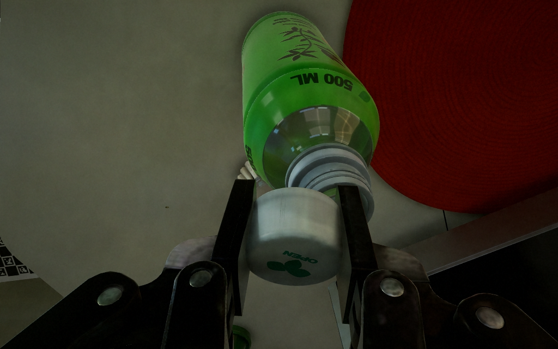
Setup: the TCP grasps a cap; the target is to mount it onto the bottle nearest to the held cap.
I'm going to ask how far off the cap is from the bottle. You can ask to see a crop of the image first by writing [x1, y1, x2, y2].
[120, 59, 410, 349]
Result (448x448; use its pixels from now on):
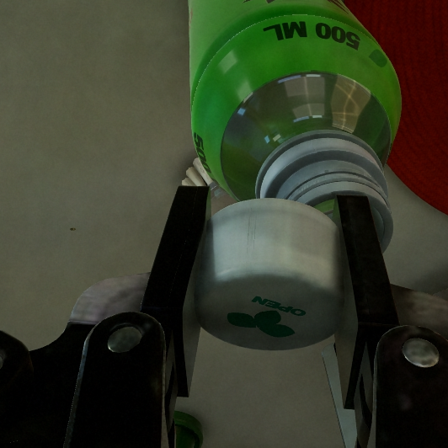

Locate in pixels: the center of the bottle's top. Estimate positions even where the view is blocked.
[337, 237]

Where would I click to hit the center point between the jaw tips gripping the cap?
[271, 226]

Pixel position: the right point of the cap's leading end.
[343, 235]

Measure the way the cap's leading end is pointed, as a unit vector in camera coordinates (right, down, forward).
[0.05, -0.72, 0.69]

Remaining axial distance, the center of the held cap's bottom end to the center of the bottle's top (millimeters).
5.8 mm

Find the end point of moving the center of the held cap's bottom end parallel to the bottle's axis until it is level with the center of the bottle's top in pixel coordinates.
[267, 225]

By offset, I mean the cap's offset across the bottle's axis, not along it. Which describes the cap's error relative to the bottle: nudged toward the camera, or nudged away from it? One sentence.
It's nudged toward the camera.

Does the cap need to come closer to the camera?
No.

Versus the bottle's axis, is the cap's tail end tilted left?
Yes

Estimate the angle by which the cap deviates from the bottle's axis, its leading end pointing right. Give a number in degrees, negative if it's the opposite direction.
11

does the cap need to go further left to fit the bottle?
no

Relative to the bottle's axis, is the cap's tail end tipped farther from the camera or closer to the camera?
Farther

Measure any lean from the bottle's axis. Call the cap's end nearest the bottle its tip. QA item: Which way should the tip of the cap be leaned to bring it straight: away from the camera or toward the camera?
The tip should be leaned 11° away from the camera.

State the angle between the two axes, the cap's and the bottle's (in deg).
15 degrees
